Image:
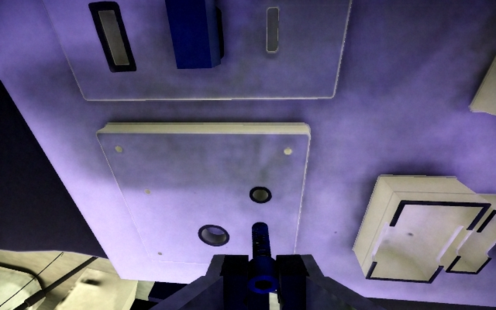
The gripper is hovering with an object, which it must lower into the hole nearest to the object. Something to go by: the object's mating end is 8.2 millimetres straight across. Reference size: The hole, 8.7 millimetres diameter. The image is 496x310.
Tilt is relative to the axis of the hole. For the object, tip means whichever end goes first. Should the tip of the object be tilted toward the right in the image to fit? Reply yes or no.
yes
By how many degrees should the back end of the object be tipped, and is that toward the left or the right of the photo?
5°, toward the left.
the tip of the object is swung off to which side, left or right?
left
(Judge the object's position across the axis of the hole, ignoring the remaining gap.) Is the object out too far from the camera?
Yes
